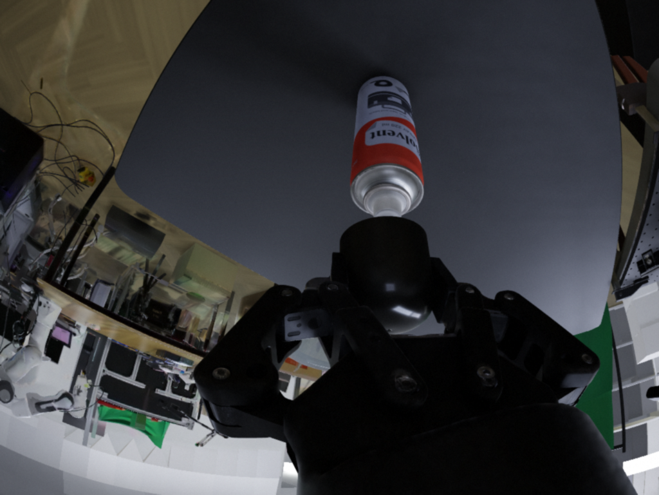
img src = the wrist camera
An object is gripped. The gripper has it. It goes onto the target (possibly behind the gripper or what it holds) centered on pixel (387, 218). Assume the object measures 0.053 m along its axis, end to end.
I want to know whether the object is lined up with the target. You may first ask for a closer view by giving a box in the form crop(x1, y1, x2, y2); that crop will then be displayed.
crop(310, 200, 470, 360)
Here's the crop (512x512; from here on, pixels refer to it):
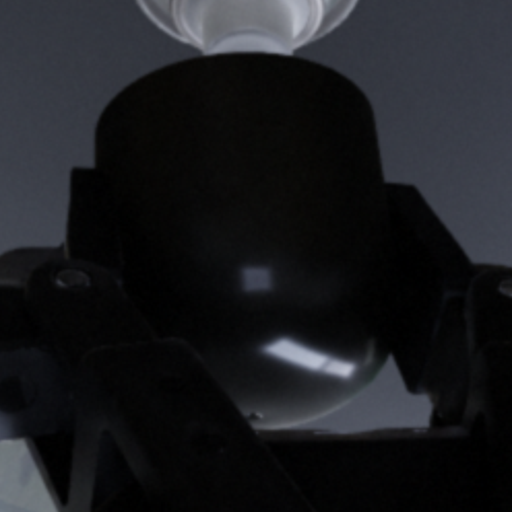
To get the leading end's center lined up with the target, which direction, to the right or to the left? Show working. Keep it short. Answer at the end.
Leading end at (235, 138), target at (247, 60)
Gap along the axis ≈ 20.0 mm
Pushed straight on, it lands at (235, 56)
Its miss has a component of 11.9 px to the left
Scale that way ≈ 5.04 px/mm
Offset = 11.9 / 5.04 = 2.4 mm
=> Right
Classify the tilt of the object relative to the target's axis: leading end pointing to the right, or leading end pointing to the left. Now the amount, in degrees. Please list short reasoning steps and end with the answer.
Leading end at (235, 138)
50 mm back along its center line: (250, 398)
If it were straight, that would be at (228, 395)
The difference has a component of 22.1 px to the right
At about 6.24 px/mm, that's 22.1 / 6.24 = 3.5 mm
Its back end leans asin(3.5 / 50) = 4° that way, so its leading end points to the left
=> Left, 4°
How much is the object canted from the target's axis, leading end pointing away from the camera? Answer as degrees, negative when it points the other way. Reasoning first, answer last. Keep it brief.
If it were straight, the object would be seen about 55° from end-on
It's seen about 57° from end-on
Its back end leans 57 - 55 = 2° further from the camera, so its leading end points nearer to the camera
=> -2
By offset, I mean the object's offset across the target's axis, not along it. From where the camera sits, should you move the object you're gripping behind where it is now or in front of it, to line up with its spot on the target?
Behind
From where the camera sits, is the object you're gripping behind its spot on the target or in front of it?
In front
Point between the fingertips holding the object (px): (236, 216)
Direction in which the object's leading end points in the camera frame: [0.04, -0.84, 0.54]
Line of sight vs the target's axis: 50°
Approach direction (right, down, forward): [0.11, -0.83, 0.55]
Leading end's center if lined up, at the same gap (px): (248, 143)
